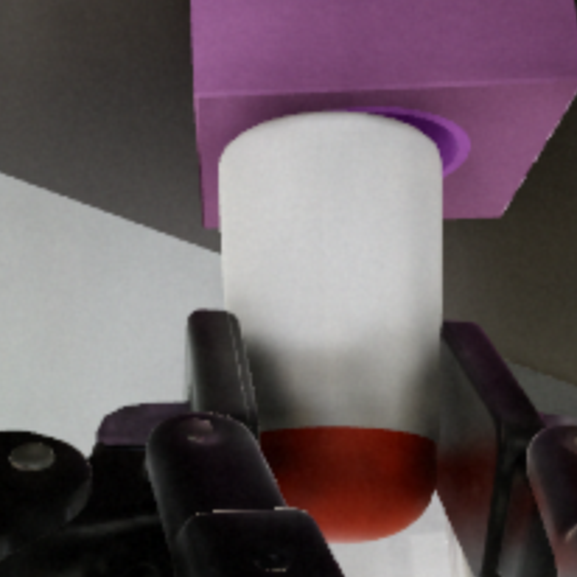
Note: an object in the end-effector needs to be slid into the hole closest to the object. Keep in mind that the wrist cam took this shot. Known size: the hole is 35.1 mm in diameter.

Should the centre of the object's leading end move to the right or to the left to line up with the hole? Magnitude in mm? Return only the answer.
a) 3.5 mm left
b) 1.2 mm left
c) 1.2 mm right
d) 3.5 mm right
d
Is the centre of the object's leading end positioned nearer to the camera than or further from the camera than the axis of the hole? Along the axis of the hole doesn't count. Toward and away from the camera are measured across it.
Nearer
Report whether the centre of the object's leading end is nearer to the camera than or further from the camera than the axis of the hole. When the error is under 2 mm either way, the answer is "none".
Nearer
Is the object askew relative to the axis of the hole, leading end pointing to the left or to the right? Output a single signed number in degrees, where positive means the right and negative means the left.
3
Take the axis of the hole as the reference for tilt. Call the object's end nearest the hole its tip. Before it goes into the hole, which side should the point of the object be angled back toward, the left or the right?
It should be angled back toward the left.
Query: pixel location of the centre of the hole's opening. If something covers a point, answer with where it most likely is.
(350, 159)
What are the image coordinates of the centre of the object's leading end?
(328, 154)
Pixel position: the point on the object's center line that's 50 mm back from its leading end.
(335, 478)
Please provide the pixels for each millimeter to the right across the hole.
6.1
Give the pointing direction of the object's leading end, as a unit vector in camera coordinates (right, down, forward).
[0.03, -0.93, 0.37]
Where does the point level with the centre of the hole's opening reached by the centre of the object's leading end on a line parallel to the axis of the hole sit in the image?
(326, 134)
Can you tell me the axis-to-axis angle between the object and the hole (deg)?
3 degrees
